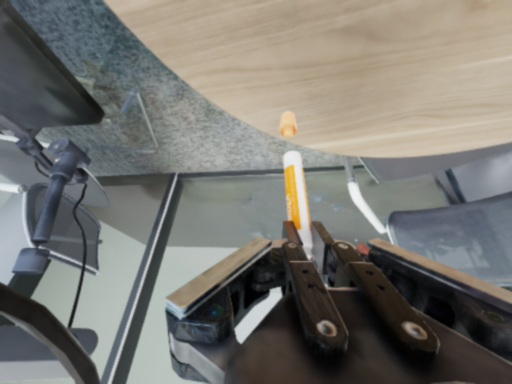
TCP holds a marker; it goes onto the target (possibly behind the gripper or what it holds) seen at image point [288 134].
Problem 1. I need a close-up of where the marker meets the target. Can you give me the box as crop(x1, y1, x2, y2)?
crop(220, 110, 320, 210)
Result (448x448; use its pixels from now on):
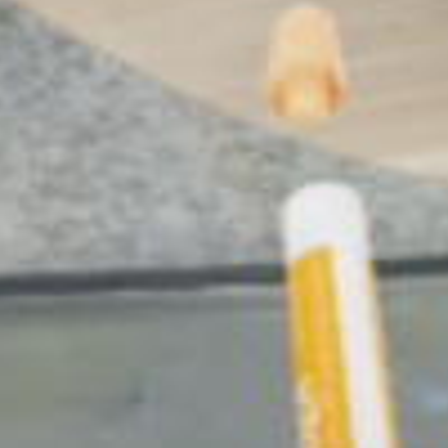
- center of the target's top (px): (306, 109)
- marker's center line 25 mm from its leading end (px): (332, 300)
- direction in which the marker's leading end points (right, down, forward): [0.01, -0.84, 0.54]
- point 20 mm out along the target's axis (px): (307, 171)
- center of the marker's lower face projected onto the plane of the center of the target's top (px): (319, 101)
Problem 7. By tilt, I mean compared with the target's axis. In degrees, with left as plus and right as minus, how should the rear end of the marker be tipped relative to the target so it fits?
+4°
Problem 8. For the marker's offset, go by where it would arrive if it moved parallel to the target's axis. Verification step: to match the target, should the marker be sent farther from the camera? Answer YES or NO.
YES
